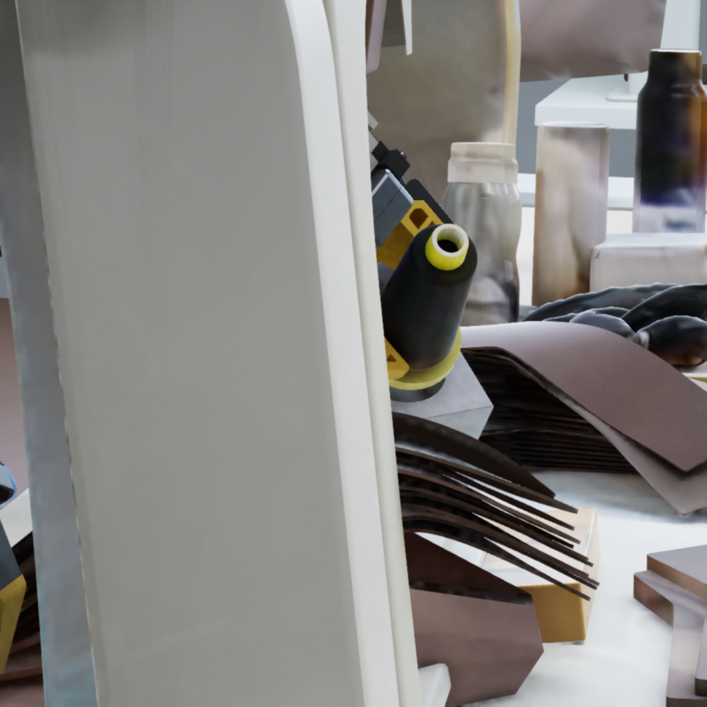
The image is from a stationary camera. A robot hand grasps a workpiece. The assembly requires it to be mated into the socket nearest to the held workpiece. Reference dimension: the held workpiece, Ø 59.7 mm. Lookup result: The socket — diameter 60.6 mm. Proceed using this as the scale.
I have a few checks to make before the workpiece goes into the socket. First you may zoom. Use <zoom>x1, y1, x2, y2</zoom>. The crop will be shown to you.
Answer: <zoom>210, 50, 640, 480</zoom>
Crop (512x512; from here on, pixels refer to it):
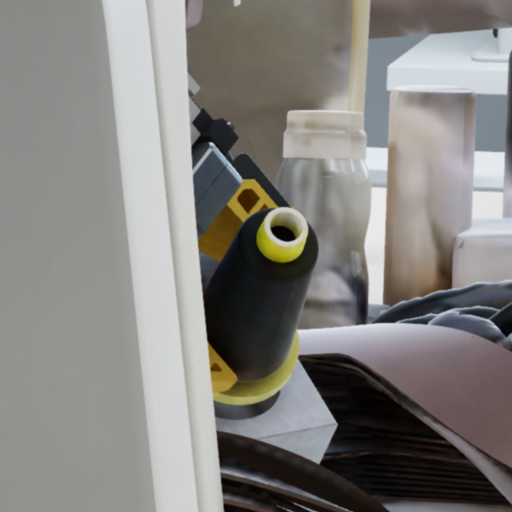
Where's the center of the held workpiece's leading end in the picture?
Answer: (234, 347)
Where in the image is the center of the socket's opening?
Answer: (220, 371)
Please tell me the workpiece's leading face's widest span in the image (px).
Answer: 126 px
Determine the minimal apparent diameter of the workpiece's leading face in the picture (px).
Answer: 112 px
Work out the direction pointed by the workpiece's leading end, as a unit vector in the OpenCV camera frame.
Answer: [-0.16, 0.41, 0.90]
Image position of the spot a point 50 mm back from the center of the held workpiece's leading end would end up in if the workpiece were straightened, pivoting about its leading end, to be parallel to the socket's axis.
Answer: (265, 275)
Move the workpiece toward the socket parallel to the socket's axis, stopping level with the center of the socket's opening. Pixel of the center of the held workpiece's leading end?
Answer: (224, 369)
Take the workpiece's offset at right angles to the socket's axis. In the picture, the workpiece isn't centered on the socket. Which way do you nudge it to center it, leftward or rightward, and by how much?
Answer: Leftward, 1.6 mm
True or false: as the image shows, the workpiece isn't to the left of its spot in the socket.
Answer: True
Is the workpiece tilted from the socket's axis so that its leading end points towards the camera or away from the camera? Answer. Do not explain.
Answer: Away
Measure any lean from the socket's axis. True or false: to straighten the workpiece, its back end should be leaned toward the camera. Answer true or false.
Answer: false
